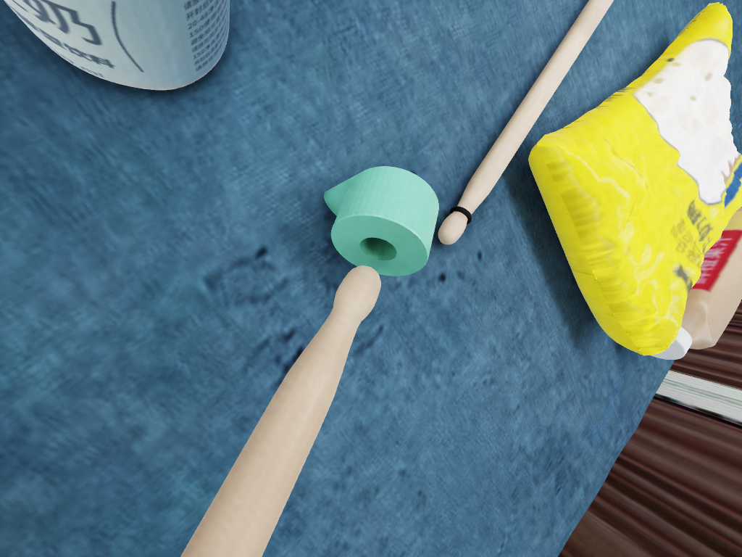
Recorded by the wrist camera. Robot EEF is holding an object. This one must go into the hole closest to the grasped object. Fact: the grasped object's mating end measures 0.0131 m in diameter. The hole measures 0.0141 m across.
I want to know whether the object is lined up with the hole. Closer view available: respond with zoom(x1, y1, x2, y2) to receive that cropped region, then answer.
zoom(230, 200, 460, 430)
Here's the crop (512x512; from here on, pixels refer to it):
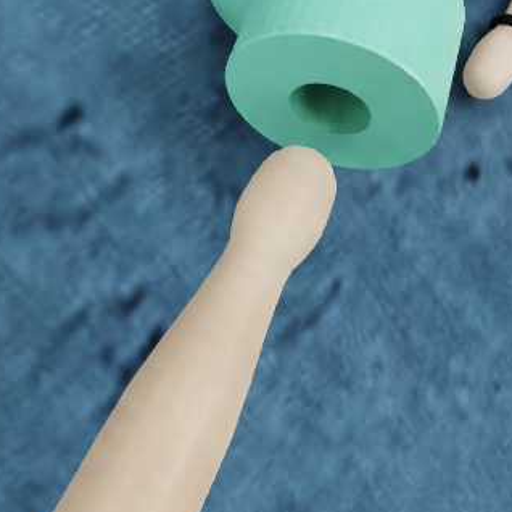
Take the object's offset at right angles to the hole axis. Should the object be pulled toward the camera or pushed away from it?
pushed
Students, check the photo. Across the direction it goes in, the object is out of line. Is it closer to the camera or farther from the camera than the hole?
Closer
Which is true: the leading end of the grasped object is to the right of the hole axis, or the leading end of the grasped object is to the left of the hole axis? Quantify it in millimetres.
0.6 mm left
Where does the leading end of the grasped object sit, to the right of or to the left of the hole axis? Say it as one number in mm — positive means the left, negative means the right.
0.6
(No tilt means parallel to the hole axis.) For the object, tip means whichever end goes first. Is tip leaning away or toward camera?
away
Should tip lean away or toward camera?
toward
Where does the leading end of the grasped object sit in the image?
[311, 157]
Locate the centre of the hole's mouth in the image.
[329, 110]
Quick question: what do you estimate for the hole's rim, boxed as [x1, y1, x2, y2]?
[289, 83, 371, 134]
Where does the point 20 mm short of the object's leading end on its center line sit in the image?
[258, 259]
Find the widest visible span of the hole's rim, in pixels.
84
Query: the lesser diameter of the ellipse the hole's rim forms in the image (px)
47
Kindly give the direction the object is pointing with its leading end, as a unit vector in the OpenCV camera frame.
[0.37, -0.73, 0.58]
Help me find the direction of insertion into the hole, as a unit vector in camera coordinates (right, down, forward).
[0.26, -0.85, 0.46]
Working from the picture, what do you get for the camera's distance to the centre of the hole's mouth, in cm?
11.4 cm
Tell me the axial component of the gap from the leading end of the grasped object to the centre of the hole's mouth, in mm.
10.6
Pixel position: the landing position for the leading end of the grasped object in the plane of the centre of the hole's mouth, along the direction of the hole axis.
[328, 103]
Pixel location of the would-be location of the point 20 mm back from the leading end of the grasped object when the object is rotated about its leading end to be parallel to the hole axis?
[274, 273]
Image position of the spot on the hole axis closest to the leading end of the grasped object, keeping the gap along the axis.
[313, 163]
